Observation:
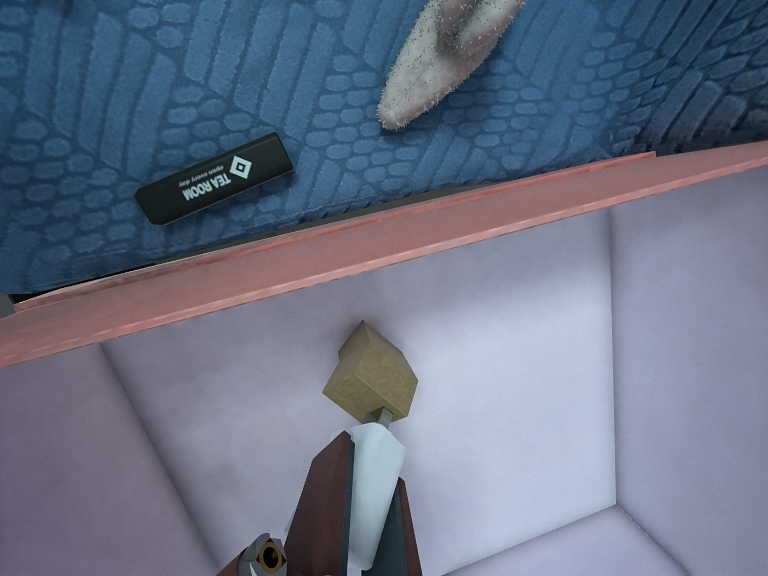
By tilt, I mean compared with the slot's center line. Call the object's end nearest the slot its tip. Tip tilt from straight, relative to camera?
3° away from the camera.

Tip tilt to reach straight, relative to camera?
3° toward the camera.

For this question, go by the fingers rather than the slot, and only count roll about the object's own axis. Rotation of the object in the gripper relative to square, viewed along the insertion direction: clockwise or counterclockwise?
Clockwise

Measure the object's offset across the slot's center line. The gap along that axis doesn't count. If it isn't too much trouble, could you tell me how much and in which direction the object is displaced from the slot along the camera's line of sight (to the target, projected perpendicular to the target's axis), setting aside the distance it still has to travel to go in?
1.9 mm toward the camera

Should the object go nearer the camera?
No

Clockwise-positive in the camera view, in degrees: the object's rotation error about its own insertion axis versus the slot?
9°

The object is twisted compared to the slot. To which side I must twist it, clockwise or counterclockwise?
Counterclockwise
